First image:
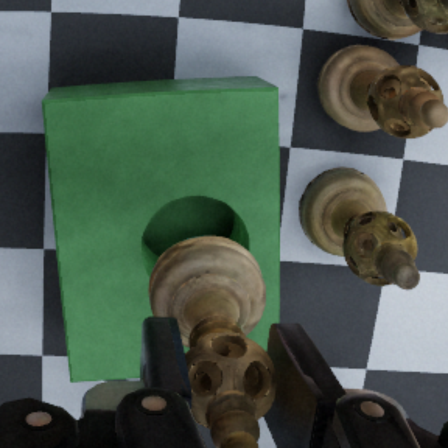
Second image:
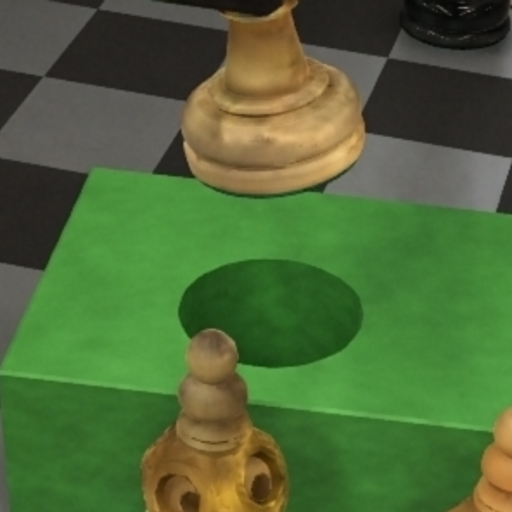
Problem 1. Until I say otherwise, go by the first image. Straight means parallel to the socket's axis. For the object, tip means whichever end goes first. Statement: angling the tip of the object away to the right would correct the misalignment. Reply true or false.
false

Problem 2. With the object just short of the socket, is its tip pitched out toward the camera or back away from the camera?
Out toward the camera

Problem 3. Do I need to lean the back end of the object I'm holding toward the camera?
Yes.

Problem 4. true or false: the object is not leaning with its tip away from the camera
true
